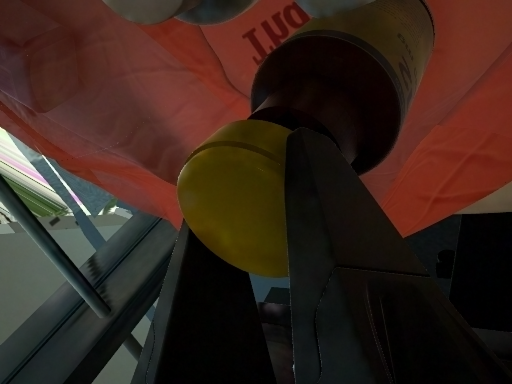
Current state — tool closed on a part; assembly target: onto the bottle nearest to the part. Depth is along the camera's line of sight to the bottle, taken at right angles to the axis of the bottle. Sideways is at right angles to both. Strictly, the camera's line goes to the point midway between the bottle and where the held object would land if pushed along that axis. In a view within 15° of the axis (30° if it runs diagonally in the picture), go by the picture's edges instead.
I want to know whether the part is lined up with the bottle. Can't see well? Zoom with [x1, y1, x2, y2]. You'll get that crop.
[160, 30, 410, 280]
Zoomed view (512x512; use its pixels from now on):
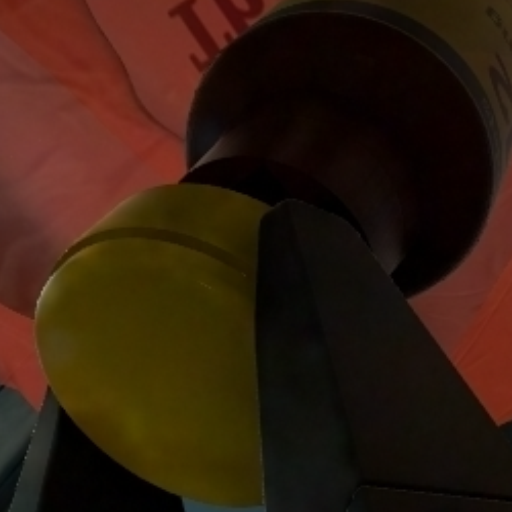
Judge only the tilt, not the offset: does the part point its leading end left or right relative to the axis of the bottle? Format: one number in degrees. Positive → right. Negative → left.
0
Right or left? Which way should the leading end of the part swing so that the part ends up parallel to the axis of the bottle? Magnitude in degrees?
0°
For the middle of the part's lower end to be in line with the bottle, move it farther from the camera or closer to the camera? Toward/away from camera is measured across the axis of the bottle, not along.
closer
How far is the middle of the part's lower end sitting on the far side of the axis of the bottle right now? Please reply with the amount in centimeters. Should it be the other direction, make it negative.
0.34
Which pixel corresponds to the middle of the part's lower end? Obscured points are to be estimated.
(221, 321)
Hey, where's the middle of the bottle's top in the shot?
(262, 264)
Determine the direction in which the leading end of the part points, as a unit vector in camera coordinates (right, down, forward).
[0.44, -0.60, 0.67]
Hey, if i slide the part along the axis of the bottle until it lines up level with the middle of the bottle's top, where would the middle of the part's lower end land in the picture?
(251, 280)
